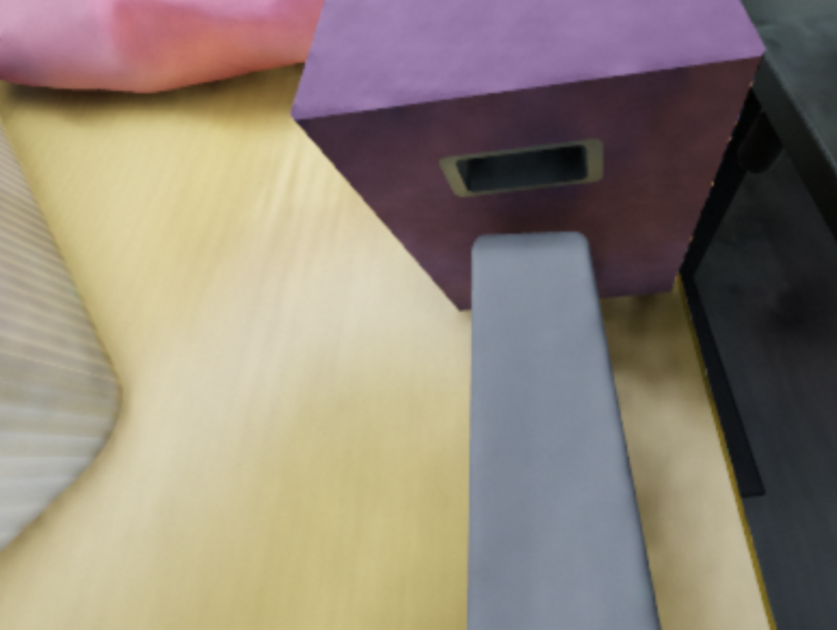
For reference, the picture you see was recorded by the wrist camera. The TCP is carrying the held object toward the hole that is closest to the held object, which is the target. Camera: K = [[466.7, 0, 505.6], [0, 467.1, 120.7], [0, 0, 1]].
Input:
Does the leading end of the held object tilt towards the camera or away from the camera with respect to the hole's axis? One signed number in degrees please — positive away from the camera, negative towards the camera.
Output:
10
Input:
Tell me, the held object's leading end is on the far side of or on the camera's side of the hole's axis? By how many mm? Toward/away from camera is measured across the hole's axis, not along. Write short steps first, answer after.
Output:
Leading end at [528, 243], hole at [523, 170]
Gap along the axis ≈ 5.6 mm
Pushed straight in, it lands at [526, 208]
Its miss has a component of 37.8 px away from the camera
Scale that way ≈ 3.38 px/mm
Offset = 37.8 / 3.38 = 11.2 mm
Answer: 11.2 mm to the far side
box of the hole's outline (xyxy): [453, 144, 588, 192]
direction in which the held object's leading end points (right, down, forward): [-0.03, -0.68, 0.73]
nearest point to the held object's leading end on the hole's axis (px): [526, 208]
